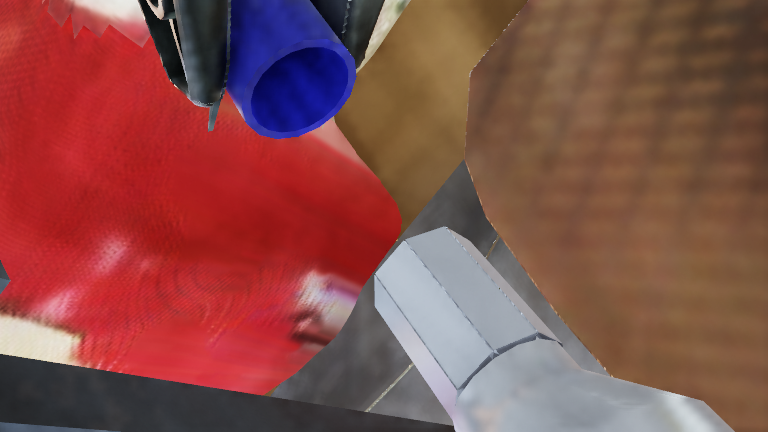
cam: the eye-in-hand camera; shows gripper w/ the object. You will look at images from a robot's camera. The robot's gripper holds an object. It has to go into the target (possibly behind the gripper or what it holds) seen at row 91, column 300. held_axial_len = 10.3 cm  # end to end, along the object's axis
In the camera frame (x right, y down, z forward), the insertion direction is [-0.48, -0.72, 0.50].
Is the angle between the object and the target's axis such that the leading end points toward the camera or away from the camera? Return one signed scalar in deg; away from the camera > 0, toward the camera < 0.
+13.5

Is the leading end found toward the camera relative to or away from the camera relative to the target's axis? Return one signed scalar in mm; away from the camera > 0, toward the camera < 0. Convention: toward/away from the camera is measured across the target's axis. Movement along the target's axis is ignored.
+0.3

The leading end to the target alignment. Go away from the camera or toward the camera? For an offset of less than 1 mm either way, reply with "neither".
neither

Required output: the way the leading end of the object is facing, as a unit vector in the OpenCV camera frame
[-0.45, -0.56, 0.69]

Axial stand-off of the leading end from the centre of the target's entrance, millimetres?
34.2 mm

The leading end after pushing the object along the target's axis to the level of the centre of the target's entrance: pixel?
(300, 92)
